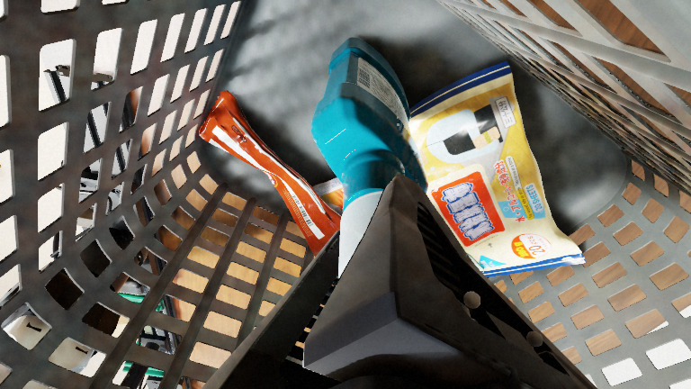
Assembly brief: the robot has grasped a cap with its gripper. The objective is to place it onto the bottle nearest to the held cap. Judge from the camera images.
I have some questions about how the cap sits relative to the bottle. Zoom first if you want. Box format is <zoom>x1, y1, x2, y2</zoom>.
<zoom>310, 160, 470, 320</zoom>
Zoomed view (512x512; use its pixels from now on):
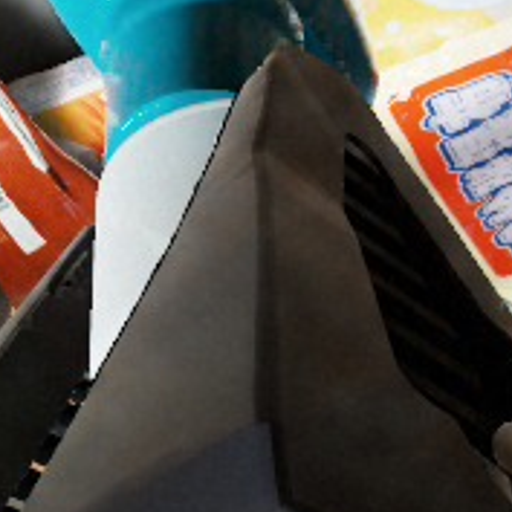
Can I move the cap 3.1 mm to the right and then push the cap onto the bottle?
No. That move goes the wrong way. Tilt the cap's rear end 2.3° to the left and 3.5° toward the viewer, pivoting on its leading end. Move the cap 3.1 mm to the left. Then guide it straight on.
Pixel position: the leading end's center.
(230, 197)
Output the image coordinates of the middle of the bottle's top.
(204, 176)
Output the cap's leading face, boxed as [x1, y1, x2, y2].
[96, 95, 366, 283]
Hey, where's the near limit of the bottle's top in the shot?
(200, 94)
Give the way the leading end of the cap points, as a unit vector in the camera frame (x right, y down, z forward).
[0.01, -0.66, 0.75]
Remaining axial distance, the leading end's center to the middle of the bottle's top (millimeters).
3.6 mm
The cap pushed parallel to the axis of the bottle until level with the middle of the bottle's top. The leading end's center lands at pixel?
(229, 177)
